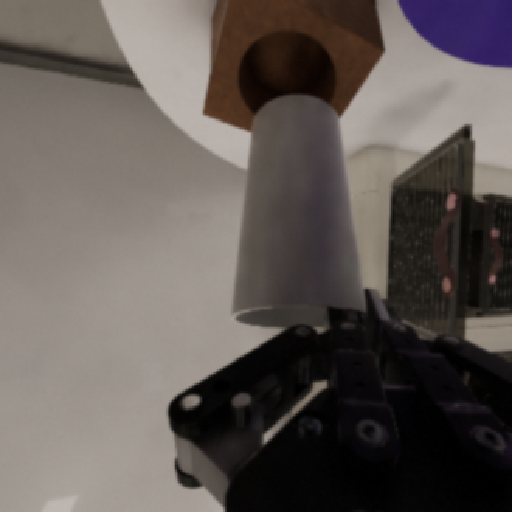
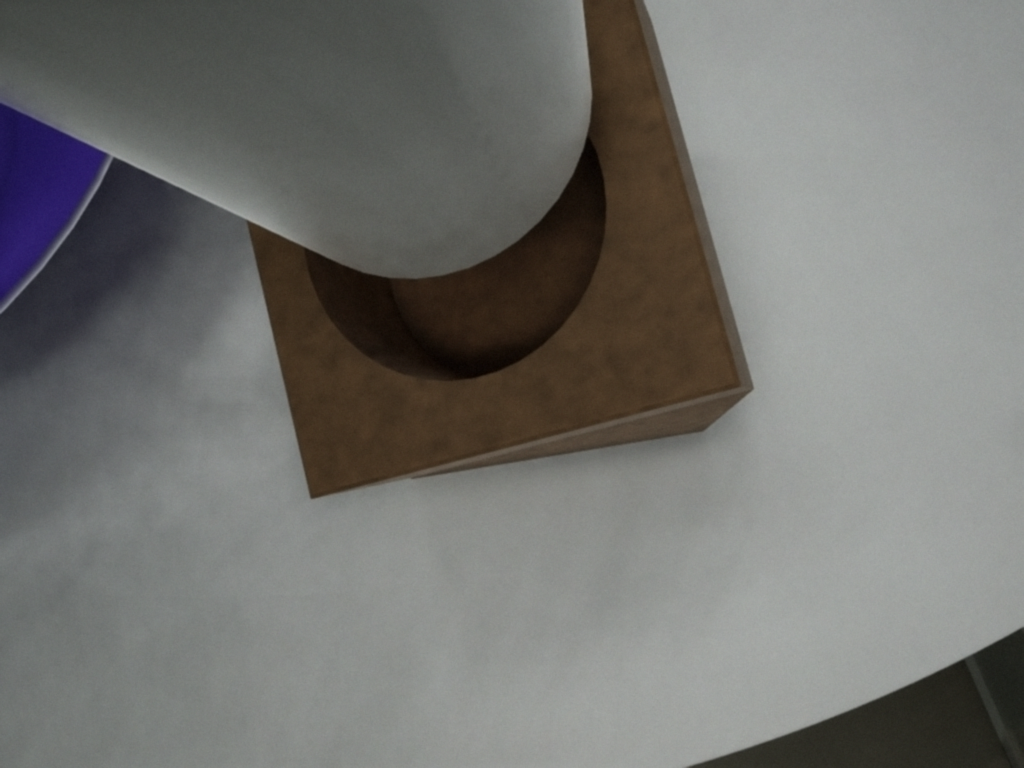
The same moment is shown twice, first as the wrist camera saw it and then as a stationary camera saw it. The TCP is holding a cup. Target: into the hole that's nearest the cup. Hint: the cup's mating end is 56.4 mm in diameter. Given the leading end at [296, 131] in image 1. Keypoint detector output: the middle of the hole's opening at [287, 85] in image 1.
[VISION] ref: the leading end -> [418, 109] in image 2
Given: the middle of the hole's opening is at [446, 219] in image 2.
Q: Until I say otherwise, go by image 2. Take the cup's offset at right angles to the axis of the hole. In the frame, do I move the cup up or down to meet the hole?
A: down

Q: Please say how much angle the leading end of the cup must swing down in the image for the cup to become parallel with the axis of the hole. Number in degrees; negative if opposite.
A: -6

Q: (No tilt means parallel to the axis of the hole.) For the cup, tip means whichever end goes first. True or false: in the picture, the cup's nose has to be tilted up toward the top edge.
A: True

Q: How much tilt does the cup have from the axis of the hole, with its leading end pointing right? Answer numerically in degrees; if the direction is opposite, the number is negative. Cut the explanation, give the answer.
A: -6

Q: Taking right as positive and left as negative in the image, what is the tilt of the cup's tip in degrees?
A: -6°
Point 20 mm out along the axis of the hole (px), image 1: [286, 108]
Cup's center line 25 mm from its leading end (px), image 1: [296, 167]
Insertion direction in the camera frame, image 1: [0.00, -0.90, 0.43]
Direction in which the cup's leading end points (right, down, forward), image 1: [-0.01, -0.96, 0.29]
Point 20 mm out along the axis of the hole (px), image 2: [398, 195]
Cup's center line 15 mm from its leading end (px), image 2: [385, 62]
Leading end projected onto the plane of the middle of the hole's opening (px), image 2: [474, 151]
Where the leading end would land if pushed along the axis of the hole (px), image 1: [296, 103]

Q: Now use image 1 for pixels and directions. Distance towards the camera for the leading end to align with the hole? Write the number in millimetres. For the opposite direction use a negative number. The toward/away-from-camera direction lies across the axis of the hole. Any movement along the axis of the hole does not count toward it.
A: +11.4

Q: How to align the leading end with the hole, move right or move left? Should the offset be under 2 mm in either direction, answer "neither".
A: Left
